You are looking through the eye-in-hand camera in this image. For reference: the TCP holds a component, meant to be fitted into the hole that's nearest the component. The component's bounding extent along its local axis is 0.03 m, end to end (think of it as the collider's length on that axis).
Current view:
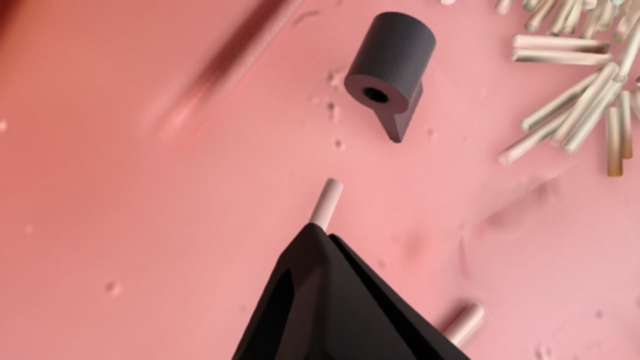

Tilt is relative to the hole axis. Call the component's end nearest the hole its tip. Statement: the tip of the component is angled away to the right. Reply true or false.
false
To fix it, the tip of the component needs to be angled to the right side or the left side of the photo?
It needs to be angled to the right side.
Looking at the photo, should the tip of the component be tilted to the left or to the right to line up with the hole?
To the right.
